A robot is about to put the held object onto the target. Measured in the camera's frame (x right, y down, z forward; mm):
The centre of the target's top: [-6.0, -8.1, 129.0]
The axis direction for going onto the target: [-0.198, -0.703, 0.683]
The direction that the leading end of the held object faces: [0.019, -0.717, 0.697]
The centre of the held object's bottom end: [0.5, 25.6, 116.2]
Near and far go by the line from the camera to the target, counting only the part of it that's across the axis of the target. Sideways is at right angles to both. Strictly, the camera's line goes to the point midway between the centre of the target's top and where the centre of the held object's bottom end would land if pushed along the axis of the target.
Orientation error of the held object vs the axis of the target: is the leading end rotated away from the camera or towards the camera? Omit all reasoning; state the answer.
away
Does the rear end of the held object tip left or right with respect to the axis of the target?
left
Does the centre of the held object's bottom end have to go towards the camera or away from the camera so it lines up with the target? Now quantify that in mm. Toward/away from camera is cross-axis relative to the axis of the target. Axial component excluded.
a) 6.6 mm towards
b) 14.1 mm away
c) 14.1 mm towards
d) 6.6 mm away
c
